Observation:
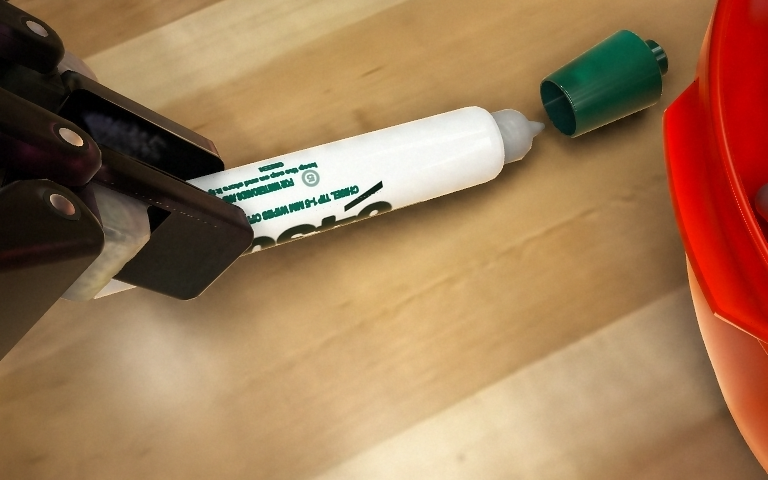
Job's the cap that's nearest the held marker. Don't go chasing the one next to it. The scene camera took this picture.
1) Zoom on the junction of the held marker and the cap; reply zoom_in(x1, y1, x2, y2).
zoom_in(400, 30, 680, 310)
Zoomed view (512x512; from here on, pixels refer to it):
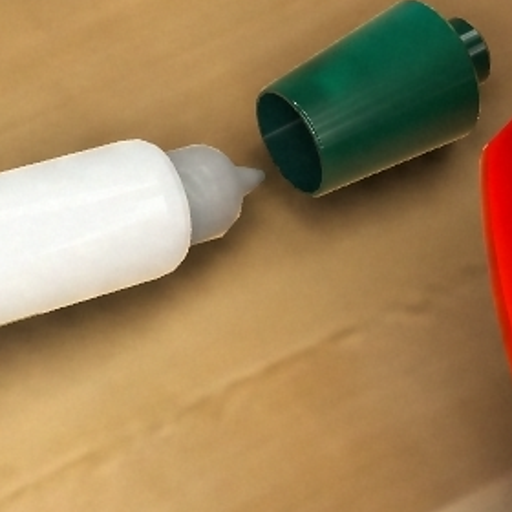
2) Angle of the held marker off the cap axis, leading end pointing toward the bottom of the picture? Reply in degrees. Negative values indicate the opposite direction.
+10
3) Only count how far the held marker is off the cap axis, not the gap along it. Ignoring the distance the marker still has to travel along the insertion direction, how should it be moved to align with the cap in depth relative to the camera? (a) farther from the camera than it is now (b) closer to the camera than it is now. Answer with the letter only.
b
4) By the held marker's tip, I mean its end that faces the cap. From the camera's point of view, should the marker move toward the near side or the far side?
Toward the near side.
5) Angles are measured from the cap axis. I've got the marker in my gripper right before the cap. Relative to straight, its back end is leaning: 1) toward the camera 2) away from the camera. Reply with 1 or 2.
1
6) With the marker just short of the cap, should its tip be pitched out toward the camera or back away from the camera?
Out toward the camera
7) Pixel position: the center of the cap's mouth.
(289, 143)
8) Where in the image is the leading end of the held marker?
(262, 175)
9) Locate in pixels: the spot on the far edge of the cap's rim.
(270, 153)
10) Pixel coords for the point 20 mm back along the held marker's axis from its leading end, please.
(123, 214)
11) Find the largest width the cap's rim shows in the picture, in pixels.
110
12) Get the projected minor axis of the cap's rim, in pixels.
44
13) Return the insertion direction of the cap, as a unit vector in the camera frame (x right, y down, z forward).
[0.87, -0.46, 0.17]
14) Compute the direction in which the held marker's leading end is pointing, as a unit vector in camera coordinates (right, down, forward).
[0.91, -0.28, 0.31]
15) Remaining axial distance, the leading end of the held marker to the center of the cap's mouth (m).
0.0045 m
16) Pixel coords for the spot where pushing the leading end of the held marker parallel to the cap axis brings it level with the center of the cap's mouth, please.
(292, 159)
